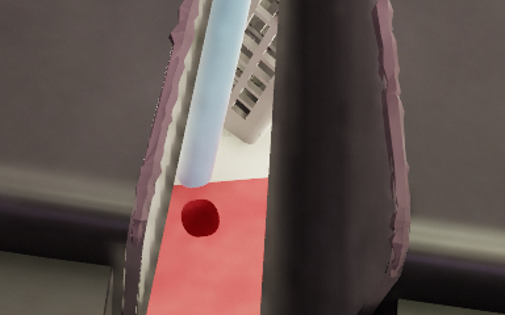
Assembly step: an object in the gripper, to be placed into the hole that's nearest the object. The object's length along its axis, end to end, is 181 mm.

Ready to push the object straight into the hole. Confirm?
Not yet. Swing the object's top 7 degrees right, pivoting on its lower end. Shift the object 3.4 mm right and 7.0 mm down in the image. Then push it straight in.
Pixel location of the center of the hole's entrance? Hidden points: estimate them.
(200, 218)
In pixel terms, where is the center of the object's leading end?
(193, 172)
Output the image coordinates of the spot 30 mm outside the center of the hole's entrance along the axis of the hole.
(230, 175)
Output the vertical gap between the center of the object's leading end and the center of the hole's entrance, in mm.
9.7
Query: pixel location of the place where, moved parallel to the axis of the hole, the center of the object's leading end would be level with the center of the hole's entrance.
(185, 186)
